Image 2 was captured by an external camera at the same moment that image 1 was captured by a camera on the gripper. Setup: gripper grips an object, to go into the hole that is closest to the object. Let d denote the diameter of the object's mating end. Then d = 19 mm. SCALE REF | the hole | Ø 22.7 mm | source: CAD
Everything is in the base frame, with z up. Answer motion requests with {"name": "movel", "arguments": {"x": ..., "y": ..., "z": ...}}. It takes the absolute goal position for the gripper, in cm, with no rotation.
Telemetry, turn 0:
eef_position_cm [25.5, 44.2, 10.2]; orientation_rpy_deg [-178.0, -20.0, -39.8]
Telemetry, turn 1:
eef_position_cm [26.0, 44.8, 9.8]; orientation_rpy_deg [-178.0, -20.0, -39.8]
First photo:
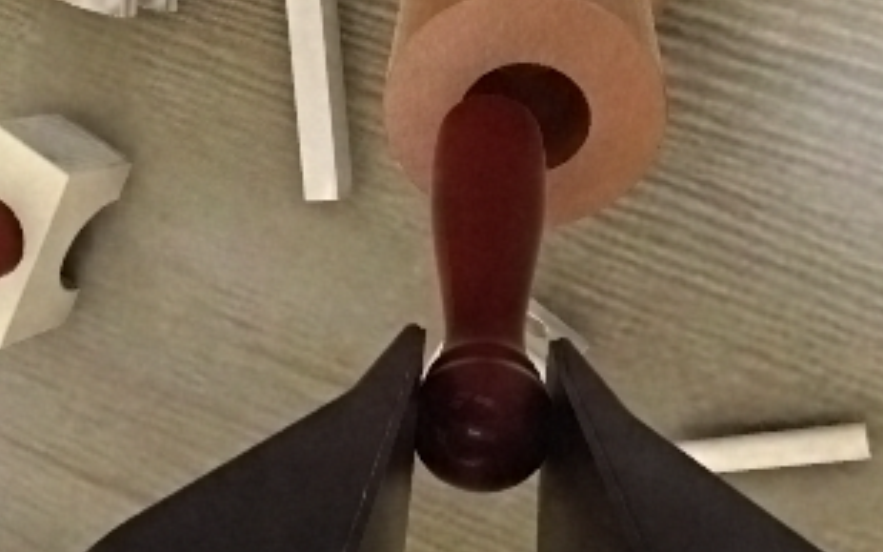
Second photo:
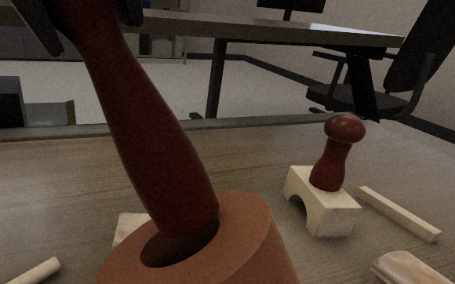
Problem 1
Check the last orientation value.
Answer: [-178.0, -20.0, -39.8]
